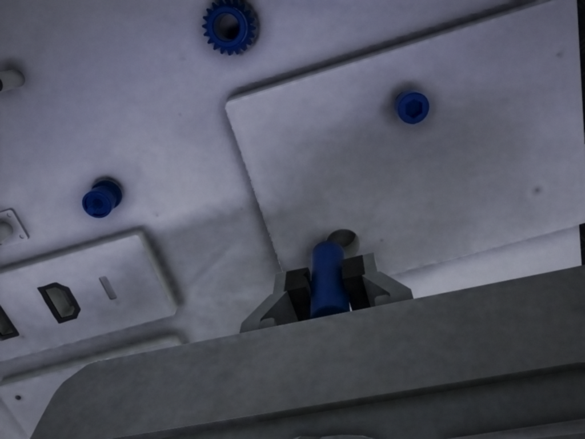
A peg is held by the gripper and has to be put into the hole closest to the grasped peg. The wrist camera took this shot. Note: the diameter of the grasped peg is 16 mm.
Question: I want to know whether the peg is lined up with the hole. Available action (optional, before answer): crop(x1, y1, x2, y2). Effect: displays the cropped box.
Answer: crop(260, 200, 410, 350)
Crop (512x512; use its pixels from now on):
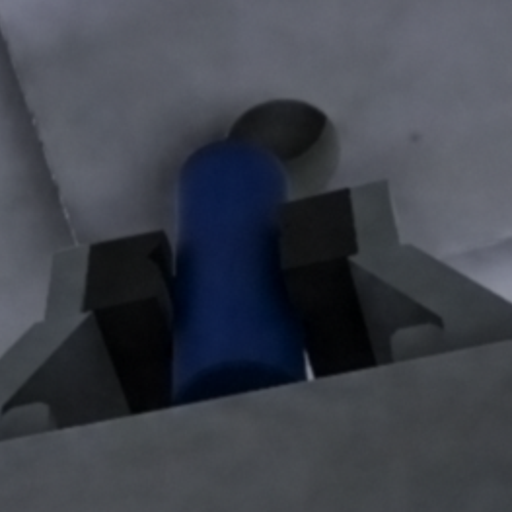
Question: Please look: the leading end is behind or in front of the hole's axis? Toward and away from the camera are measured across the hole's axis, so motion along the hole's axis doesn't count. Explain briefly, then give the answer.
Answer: Leading end at (232, 185), hole at (281, 153)
Gap along the axis ≈ 4.8 mm
Pushed straight in, it lands at (229, 170)
Its miss has a component of 5.7 px away from the viewer
Scale that way ≈ 6.18 px/mm
Offset = 5.7 / 6.18 = 0.9 mm
=> behind
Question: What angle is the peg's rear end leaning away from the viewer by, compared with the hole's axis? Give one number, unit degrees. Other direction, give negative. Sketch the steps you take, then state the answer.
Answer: If it were straight, the peg would be seen about 28° from end-on
It's seen about 33° from end-on
Its rear end leans 33 - 28 = 5° away from the viewer, so its leading end points toward the viewer
=> 5
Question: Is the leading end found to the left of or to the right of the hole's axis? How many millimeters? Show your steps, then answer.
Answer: Leading end at (232, 185), hole at (281, 153)
Gap along the axis ≈ 4.8 mm
Pushed straight in, it lands at (229, 170)
Its miss has a component of 54.6 px to the left
Scale that way ≈ 6.93 px/mm
Offset = 54.6 / 6.93 = 7.9 mm
=> 7.9 mm left
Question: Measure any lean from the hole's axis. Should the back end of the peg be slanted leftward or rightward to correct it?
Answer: It should be slanted rightward.
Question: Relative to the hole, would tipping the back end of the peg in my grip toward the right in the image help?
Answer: Yes
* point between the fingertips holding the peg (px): (234, 250)
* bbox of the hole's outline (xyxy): [223, 100, 339, 204]
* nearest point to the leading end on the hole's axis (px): (285, 168)
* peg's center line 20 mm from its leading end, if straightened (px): (245, 256)
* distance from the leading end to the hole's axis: 7.9 mm
